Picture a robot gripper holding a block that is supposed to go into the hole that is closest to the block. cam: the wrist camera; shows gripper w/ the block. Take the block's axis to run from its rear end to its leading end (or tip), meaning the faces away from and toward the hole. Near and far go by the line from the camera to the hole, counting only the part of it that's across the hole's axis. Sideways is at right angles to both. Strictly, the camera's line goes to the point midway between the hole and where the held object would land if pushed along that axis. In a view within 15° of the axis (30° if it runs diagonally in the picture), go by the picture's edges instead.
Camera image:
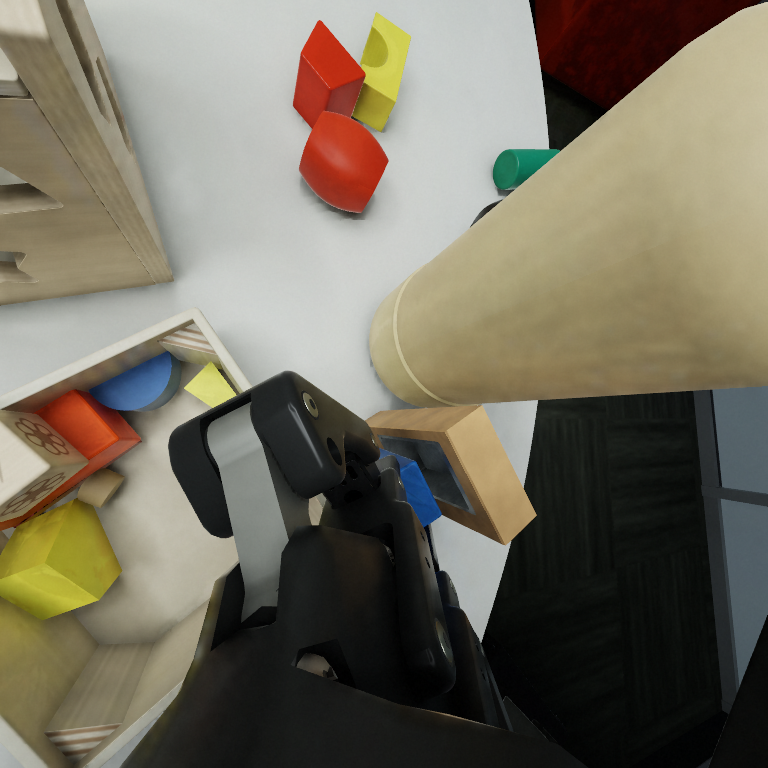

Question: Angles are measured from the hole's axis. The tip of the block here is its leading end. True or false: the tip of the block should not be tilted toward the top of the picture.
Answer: False
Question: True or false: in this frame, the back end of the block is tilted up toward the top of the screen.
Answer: True
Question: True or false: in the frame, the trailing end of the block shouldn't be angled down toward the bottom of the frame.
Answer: False
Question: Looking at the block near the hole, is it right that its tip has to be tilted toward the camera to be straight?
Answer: No
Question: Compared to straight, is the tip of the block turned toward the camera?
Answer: Yes
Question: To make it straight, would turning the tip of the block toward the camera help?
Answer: No
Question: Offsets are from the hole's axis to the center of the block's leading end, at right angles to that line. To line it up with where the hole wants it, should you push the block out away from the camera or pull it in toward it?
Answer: Pull in
